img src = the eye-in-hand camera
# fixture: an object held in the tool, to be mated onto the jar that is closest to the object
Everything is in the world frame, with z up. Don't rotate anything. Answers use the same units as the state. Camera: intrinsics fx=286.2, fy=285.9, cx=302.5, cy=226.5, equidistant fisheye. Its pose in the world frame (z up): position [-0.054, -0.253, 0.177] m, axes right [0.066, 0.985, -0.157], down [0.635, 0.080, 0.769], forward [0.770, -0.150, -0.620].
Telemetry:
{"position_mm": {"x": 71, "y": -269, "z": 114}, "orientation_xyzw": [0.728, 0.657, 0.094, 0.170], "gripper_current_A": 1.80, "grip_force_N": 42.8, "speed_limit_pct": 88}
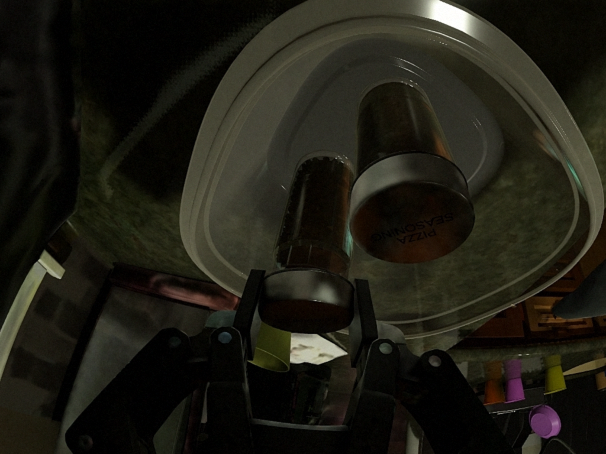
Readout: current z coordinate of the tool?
114 mm

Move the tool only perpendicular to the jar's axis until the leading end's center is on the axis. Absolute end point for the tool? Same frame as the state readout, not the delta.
{"x": 74, "y": -269, "z": 114}

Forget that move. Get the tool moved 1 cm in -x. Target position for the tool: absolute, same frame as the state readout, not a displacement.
{"x": 61, "y": -269, "z": 114}
